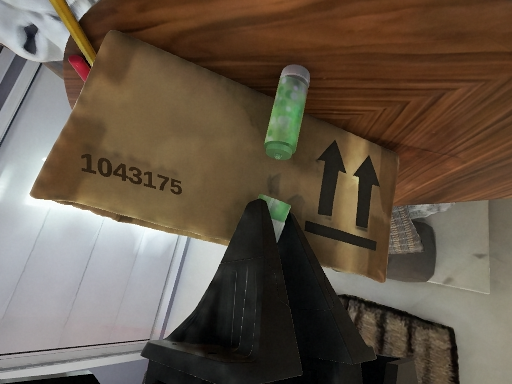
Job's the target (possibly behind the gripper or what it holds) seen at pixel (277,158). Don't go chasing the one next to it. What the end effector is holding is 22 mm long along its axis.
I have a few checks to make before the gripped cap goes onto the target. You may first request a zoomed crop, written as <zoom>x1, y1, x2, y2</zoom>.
<zoom>230, 130, 330, 230</zoom>
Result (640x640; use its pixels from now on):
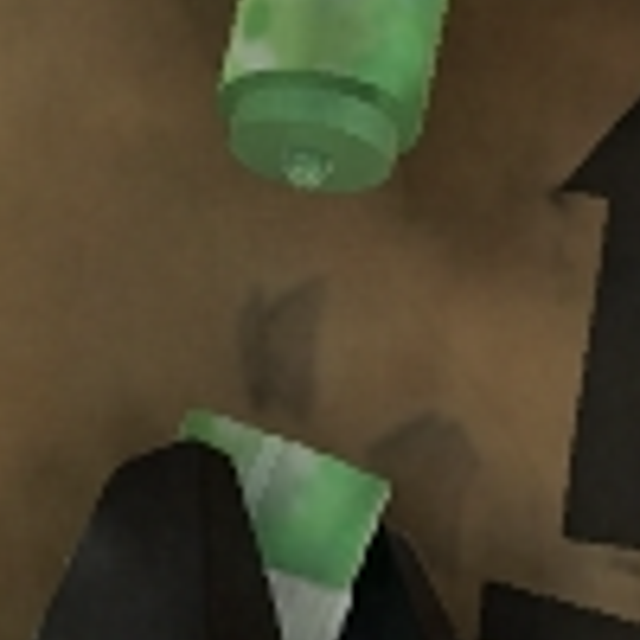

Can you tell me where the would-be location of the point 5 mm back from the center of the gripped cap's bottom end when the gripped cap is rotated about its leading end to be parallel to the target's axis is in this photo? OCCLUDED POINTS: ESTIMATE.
(278, 501)

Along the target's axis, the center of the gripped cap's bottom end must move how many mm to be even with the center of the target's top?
23.8 mm

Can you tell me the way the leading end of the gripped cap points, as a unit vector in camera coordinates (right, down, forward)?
[0.37, -0.93, 0.06]

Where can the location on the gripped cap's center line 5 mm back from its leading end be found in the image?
(268, 500)

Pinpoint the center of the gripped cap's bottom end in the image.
(289, 446)

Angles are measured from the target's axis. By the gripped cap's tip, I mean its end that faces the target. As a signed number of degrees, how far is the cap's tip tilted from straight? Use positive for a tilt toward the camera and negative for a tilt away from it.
+11°

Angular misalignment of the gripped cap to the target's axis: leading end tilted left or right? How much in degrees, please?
10 degrees right

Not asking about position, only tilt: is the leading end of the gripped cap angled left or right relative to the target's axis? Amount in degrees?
10 degrees right

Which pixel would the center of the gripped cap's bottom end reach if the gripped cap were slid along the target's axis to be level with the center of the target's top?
(341, 194)

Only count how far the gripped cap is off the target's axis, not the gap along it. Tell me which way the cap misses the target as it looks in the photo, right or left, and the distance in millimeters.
Right, 3.5 millimeters

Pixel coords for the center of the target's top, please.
(304, 179)

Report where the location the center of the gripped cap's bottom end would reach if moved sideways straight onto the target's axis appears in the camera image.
(250, 433)
